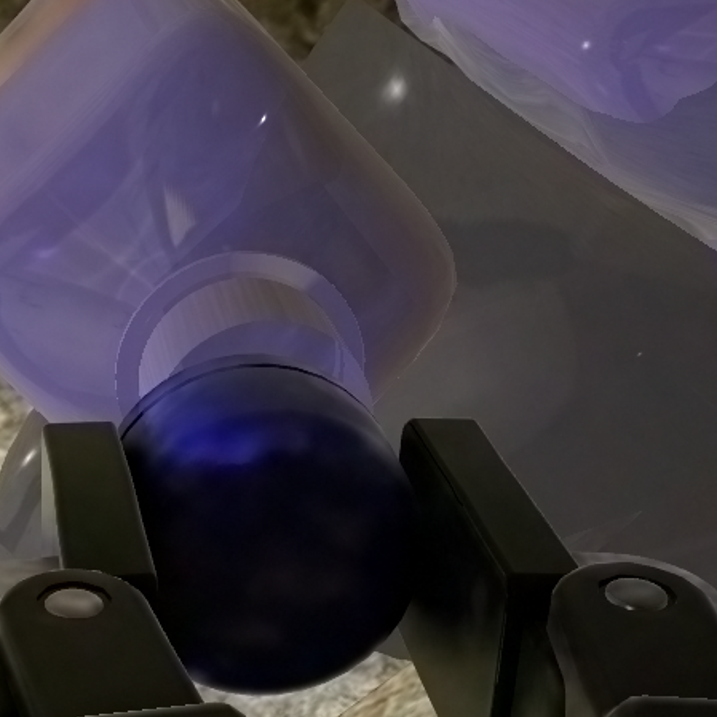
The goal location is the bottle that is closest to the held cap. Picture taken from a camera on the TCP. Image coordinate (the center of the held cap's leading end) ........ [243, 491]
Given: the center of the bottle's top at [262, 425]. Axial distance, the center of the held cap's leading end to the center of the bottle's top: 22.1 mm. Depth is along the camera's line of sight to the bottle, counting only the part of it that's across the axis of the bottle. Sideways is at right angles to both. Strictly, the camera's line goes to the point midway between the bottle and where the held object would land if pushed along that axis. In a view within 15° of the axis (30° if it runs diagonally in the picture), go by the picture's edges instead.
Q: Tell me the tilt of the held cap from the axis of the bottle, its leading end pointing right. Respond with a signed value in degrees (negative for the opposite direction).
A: 0
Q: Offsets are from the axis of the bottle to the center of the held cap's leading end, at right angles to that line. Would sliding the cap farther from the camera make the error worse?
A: No
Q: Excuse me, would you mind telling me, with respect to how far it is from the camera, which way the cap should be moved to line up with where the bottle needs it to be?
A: Farther from the camera
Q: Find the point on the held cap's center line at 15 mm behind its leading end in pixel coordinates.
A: [266, 554]
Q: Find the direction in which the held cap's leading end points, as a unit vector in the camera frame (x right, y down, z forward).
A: [-0.02, -0.43, 0.90]
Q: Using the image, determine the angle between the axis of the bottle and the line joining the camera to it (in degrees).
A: 25°
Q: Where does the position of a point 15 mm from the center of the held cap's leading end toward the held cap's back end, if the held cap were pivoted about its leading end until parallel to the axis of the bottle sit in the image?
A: [268, 556]
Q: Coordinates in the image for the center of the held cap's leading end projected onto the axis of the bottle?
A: [298, 506]
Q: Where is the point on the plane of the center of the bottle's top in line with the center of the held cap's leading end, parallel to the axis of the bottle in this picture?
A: [212, 411]
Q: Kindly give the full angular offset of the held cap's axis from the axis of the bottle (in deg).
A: 1°
